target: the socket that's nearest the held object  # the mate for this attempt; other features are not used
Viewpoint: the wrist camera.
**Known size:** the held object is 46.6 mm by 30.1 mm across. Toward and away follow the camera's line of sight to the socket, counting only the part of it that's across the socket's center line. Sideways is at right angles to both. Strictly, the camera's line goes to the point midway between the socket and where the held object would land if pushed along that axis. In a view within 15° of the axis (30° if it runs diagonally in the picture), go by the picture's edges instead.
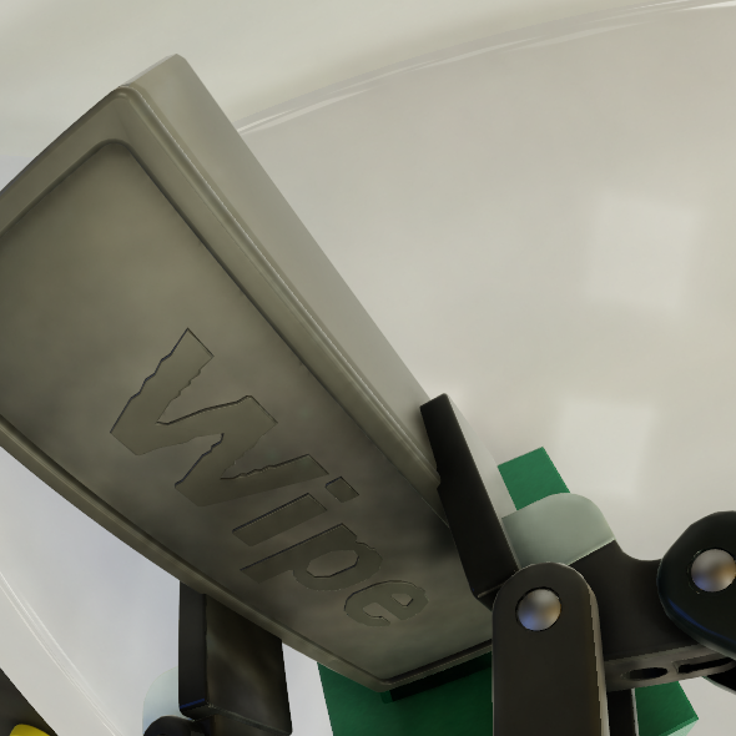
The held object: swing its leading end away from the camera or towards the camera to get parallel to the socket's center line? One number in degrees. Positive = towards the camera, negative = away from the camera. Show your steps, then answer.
Leading end at [452, 608]
50 mm back along its center line: [334, 506]
If it were straight, that would be at [395, 494]
The difference has a component of 19.3 px away from the camera
At about 4.35 px/mm, that's 19.3 / 4.35 = 4.4 mm
Its back end leans asin(4.4 / 50) = 5° that way, so its leading end points towards the camera
Final answer: -5

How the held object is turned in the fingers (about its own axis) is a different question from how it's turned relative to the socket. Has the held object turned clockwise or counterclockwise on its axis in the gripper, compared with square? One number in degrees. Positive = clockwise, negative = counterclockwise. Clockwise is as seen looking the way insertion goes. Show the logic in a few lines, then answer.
Across its leading end, its midline runs from [369, 642] to [540, 568]
Square in the fingers, that would run from [370, 644] to [538, 566]
So it's rolled about 2° clockwise
Final answer: +2

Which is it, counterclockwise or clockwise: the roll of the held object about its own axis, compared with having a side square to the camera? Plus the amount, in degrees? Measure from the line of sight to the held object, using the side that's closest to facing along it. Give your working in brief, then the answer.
Across its leading end, its midline runs from [369, 642] to [540, 568]
Square to the camera, that would run from [387, 678] to [513, 536]
So it's rolled about 30° clockwise
Final answer: Clockwise, 30°

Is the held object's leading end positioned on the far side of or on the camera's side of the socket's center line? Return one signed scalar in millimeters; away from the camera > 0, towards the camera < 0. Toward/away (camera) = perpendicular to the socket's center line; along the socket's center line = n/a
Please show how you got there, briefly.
Leading end at [452, 608], socket at [458, 616]
Gap along the axis ≈ 6.6 mm
Pushed straight in, it lands at [457, 618]
Its miss has a component of 1.5 px towards the camera
Scale that way ≈ 3.53 px/mm
Offset = 1.5 / 3.53 = 0.4 mm
Final answer: -0.4

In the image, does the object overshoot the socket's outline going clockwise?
Yes.

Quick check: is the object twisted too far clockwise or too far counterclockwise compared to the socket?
clockwise

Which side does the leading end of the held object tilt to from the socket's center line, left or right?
Right

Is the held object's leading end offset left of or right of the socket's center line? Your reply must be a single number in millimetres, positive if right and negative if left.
-0.4

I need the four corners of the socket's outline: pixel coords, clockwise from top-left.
[354, 597], [524, 532], [573, 632], [383, 704]

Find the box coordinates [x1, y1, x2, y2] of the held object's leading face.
[362, 520, 560, 694]

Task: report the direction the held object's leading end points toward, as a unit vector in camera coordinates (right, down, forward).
[0.47, 0.67, 0.58]
